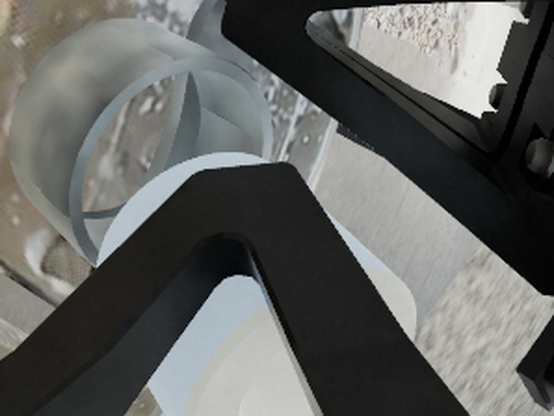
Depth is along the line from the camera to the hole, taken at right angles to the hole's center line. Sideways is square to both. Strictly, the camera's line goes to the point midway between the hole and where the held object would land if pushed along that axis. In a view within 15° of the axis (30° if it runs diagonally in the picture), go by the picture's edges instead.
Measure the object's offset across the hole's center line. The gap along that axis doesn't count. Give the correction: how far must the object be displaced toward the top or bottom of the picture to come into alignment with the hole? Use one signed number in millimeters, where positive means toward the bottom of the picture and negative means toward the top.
-7.1 mm
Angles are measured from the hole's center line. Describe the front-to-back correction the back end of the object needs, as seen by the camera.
Leaning away from the camera
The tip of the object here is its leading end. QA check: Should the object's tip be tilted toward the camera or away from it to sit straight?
The tip should be tilted 5.8° toward the camera.
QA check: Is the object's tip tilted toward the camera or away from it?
The tip is tilted 5.8° away from the camera.
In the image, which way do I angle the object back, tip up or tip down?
Tip down
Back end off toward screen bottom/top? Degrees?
Toward screen bottom, 8.5°
